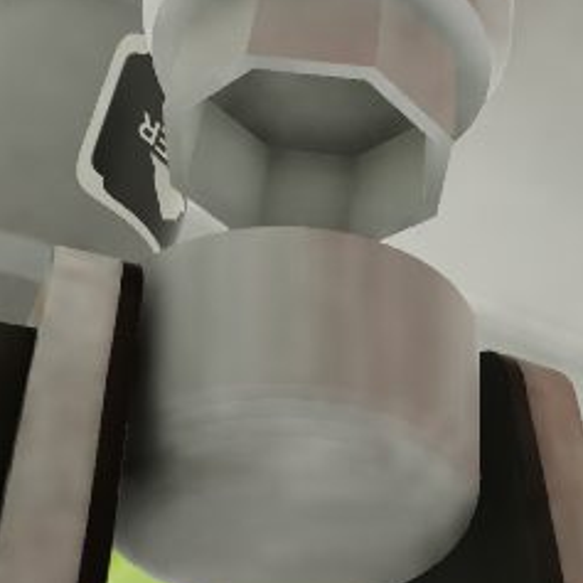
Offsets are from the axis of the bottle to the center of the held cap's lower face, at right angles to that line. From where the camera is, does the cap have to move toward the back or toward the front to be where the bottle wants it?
front
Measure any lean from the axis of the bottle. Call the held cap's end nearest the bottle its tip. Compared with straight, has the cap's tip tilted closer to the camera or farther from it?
Farther from the camera.
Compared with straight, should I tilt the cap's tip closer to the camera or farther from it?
Closer to the camera.
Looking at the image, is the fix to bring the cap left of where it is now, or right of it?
The fix is to bring it left.
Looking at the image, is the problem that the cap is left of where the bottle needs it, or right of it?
It's right of it.
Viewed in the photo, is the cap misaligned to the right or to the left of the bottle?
Right
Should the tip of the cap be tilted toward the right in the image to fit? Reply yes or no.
yes
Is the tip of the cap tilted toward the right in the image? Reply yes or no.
no
